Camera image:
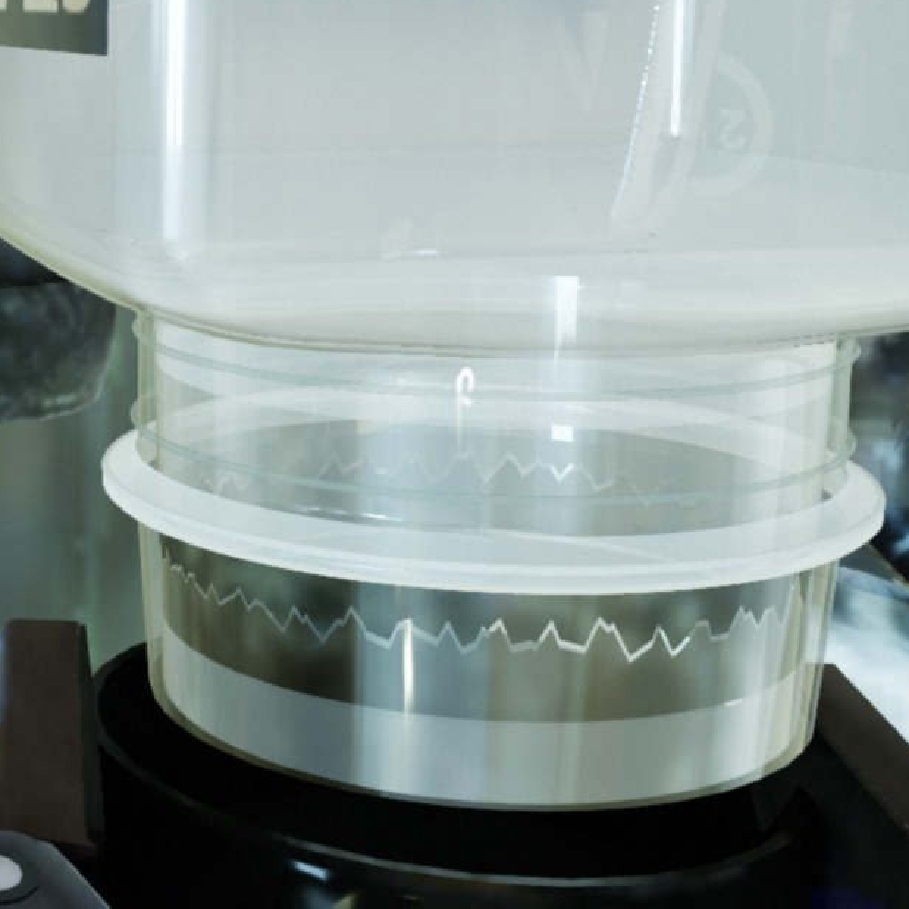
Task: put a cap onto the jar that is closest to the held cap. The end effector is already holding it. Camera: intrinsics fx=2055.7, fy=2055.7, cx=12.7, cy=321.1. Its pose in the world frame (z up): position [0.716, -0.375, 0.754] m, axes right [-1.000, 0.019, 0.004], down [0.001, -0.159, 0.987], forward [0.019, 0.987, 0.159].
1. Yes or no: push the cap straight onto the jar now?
No. Tilt the cap's tail end 3.8 degrees to the right, pivoting on its leading end. Shift the cap 0.0024 m to the right and 0.0011 m away from the viewer. Then guide it straight on.
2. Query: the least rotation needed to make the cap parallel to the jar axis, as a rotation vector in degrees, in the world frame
[1, -4, 0]
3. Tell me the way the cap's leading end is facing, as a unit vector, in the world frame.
[-0.07, -0.01, -1.00]
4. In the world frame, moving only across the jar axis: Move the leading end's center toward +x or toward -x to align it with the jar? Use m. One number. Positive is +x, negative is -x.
-0.0025
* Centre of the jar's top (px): (471, 684)
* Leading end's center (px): (437, 728)
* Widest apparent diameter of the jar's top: 669 px
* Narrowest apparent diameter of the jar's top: 215 px
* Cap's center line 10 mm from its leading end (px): (424, 853)
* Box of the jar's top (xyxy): [150, 592, 815, 811]
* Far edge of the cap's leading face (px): (443, 622)
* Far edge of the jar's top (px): (471, 592)
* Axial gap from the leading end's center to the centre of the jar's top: 0.0033 m
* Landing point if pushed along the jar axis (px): (438, 687)
